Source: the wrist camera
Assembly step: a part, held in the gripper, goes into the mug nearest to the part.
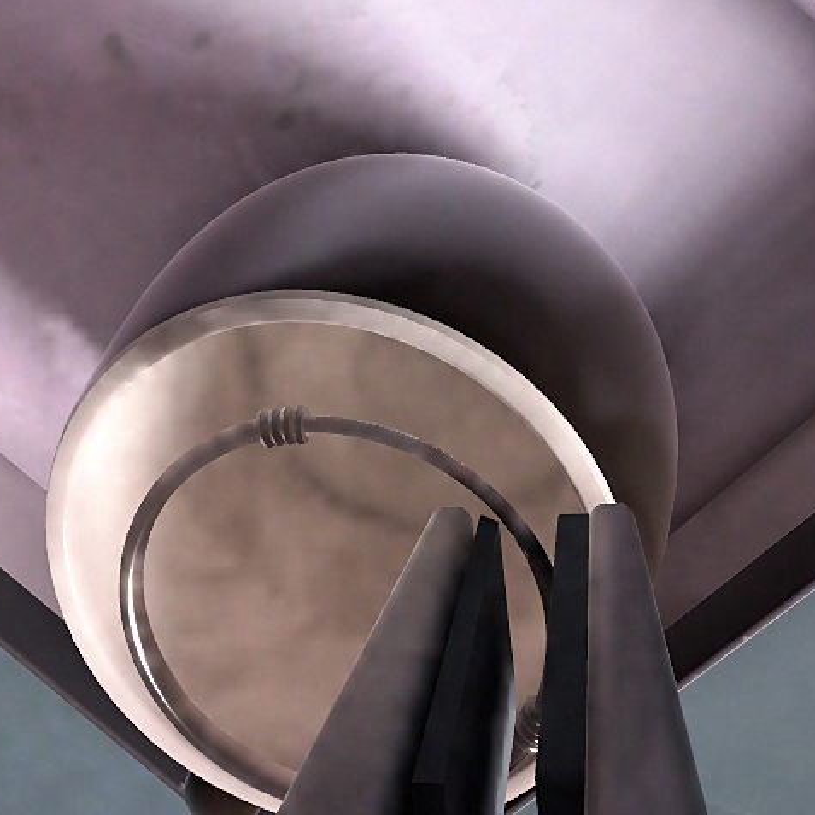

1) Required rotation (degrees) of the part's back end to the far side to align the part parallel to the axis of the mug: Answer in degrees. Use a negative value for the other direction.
-1

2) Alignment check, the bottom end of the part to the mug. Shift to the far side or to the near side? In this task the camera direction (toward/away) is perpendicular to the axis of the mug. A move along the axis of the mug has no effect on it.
far side
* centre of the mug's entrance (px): (315, 583)
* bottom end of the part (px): (342, 608)
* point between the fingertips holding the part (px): (539, 611)
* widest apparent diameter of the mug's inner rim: 562 px
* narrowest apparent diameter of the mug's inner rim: 465 px
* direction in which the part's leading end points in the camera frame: [0.27, -0.33, 0.91]
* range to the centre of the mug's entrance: 13.2 cm

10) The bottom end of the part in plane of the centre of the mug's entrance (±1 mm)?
no
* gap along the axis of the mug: 11 mm
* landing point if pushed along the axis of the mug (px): (363, 557)
